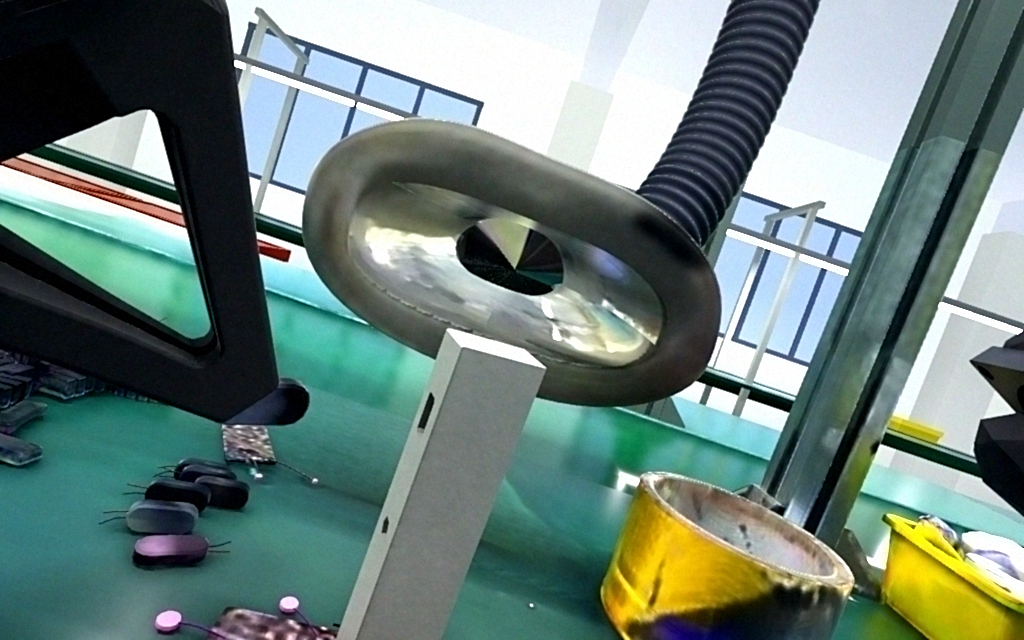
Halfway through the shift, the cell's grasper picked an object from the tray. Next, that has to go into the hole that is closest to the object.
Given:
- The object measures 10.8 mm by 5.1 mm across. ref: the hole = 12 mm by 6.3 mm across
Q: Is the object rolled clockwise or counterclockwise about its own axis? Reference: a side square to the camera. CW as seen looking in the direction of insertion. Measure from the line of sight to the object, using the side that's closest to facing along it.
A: Clockwise
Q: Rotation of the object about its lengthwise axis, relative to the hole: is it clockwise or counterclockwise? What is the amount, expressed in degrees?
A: 0°
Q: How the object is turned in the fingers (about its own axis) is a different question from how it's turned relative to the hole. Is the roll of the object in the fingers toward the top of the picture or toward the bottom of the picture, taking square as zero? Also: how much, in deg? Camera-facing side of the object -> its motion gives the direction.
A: 1° up
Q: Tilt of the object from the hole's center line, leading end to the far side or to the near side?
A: Far side
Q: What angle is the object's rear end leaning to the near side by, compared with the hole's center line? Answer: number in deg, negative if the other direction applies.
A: 14
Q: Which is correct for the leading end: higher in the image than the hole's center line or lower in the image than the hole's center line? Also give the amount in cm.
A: 0.3 cm lower
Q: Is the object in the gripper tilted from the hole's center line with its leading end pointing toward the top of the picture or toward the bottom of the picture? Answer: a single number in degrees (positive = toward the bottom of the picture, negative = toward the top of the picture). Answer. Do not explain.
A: -8
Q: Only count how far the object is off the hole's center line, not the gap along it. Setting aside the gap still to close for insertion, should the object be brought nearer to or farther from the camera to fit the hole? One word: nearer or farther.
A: nearer
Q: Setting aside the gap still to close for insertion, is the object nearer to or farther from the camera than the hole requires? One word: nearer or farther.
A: farther
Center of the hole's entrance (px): [425, 415]
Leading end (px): [306, 402]
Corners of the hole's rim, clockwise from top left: [430, 390], [435, 399], [420, 441], [416, 430]
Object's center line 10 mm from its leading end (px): [263, 400]
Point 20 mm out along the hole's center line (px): [349, 400]
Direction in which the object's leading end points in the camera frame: [0.75, 0.14, 0.64]
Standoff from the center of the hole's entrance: 2.9 cm
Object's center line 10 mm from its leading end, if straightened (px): [262, 394]
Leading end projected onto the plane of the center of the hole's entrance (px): [420, 424]
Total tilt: 16°
